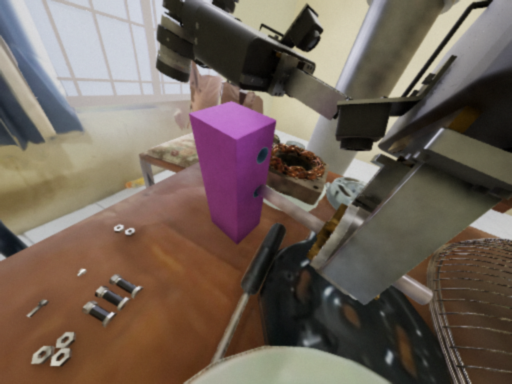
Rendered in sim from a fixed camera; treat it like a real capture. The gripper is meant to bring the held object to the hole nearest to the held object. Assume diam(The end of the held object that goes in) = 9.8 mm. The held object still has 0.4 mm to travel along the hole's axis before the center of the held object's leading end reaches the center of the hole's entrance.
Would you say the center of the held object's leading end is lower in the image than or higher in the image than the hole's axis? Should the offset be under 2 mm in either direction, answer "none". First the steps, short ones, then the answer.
Leading end at (260, 188), hole at (258, 191)
Gap along the axis ≈ 0.4 mm
Pushed straight in, it lands at (259, 188)
Its miss has a component of 3.4 px toward the top of the picture
Scale that way ≈ 1.16 px/mm
Offset = 3.4 / 1.16 = 2.9 mm
Final answer: Higher
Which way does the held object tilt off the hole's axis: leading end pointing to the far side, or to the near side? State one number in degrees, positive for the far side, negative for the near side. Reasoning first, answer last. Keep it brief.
If it were straight, the held object would be seen about 66° from end-on
It's seen about 66° from end-on
Its tail end leans 66 - 66 = 0°
Final answer: 0
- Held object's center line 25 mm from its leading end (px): (284, 204)
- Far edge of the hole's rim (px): (260, 192)
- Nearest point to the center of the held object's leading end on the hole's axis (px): (258, 191)
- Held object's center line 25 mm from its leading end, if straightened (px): (284, 204)
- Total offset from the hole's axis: 2.9 mm
